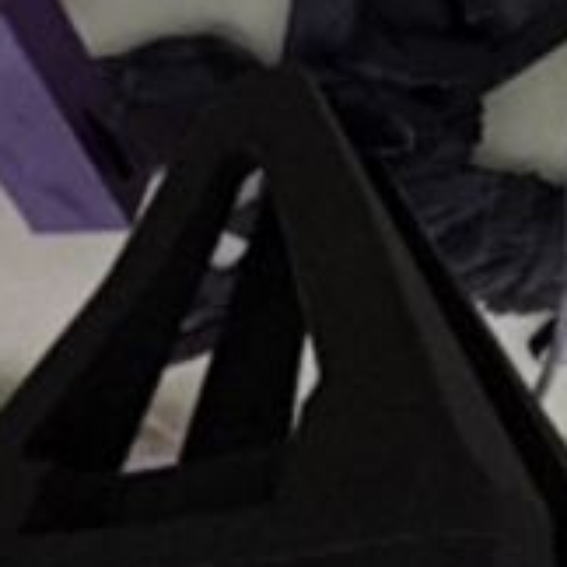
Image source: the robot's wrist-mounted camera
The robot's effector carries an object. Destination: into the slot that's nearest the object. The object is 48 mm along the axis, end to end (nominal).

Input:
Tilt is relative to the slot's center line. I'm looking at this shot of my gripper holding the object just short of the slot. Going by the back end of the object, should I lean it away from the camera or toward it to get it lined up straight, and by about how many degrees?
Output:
Away from the camera, 10.2°
